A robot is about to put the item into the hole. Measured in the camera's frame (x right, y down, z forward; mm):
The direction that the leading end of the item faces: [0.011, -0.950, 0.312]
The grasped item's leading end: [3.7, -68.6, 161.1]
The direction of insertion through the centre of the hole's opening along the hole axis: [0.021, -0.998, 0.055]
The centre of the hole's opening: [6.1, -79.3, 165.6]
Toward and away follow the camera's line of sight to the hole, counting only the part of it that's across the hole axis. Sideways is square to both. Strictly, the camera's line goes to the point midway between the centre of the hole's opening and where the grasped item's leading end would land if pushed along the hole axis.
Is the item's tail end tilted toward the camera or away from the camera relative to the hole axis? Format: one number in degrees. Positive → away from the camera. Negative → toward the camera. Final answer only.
-15
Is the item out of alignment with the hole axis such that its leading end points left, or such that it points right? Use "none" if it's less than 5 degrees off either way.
none
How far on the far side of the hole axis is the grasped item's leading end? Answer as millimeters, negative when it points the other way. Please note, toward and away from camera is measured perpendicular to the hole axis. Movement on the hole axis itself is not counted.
-4.0
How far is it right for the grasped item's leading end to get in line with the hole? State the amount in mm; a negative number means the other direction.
2.1
